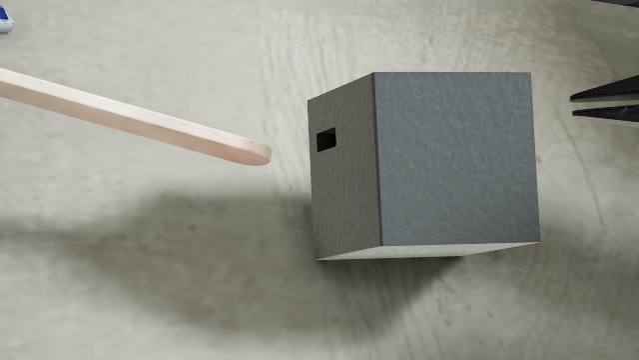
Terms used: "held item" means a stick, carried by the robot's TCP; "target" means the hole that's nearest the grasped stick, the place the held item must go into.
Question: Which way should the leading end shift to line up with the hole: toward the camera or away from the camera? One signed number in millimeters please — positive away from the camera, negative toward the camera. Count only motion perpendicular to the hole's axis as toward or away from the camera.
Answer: +0.3

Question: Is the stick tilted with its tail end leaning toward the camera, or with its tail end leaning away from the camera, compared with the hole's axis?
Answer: Toward

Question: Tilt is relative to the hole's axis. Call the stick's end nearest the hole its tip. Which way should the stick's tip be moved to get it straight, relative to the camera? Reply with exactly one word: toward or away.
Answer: toward

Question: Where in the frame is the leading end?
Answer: [268, 158]

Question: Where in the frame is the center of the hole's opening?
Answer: [326, 139]

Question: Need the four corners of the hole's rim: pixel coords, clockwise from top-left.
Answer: [316, 133], [335, 126], [336, 146], [317, 152]

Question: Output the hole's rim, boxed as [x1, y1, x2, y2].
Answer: [316, 126, 336, 152]

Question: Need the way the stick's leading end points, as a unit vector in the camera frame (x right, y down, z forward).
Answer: [0.89, 0.25, 0.38]

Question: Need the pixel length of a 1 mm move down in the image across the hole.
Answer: 3.6

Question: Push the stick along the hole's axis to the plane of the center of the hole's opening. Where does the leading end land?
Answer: [326, 157]

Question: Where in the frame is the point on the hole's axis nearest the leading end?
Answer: [268, 140]

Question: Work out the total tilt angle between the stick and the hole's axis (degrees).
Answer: 16
